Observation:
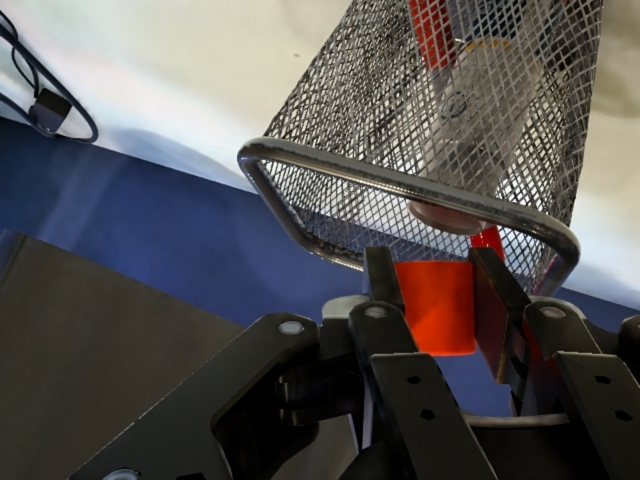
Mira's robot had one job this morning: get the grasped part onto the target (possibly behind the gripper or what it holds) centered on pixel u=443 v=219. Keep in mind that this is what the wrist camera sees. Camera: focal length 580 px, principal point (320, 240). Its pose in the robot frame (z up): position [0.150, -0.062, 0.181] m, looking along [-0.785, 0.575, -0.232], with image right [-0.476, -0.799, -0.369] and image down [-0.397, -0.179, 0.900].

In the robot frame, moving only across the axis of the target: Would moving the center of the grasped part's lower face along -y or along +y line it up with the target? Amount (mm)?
0.1 mm -y
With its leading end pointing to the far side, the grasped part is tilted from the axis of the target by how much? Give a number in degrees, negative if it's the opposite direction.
-10
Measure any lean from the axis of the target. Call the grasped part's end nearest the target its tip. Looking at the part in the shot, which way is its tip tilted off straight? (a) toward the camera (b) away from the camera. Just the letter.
a
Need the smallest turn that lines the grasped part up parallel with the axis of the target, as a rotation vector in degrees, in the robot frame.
[-15, 17, 0]
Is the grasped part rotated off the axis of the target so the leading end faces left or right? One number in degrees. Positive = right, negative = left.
-21
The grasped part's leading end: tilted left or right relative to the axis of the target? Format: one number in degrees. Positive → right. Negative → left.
-21
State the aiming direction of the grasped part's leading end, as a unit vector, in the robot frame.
[0.30, 0.25, -0.92]
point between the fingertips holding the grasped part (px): (425, 279)
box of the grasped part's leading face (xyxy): [379, 260, 474, 268]
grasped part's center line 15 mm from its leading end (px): (427, 316)
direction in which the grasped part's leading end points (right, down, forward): [0.00, -0.99, 0.13]
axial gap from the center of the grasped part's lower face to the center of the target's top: 15.2 mm
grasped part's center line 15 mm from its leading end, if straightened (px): (409, 312)
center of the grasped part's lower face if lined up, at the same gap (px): (427, 265)
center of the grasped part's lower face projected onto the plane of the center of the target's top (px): (443, 218)
